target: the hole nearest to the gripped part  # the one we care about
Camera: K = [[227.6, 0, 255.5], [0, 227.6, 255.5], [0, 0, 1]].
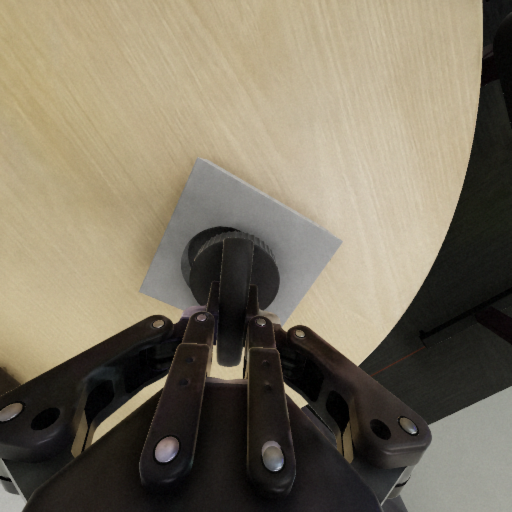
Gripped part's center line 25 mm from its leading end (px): x=234, y=286
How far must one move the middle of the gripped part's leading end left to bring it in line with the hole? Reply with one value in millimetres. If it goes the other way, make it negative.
10.7
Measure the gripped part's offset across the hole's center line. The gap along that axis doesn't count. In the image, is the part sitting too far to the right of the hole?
Yes
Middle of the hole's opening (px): x=223, y=267
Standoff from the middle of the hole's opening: 5.0 mm
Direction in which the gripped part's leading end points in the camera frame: [-0.05, -0.39, 0.92]
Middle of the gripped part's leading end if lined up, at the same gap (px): x=222, y=270
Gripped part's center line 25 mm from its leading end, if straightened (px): x=234, y=285
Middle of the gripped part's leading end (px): x=236, y=270
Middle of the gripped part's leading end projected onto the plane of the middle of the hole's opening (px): x=236, y=268
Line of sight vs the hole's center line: 24°
